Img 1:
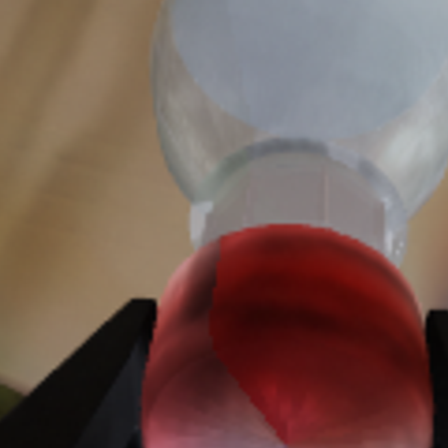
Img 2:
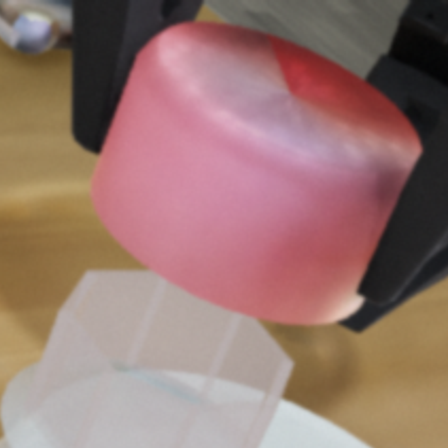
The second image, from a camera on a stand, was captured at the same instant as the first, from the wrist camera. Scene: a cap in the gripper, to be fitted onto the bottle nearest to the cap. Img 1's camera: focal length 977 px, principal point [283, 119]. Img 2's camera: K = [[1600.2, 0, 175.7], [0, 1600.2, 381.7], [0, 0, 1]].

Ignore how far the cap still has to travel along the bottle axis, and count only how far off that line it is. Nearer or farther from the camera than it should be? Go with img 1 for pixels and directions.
nearer
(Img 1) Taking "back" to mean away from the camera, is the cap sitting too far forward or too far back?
too far forward
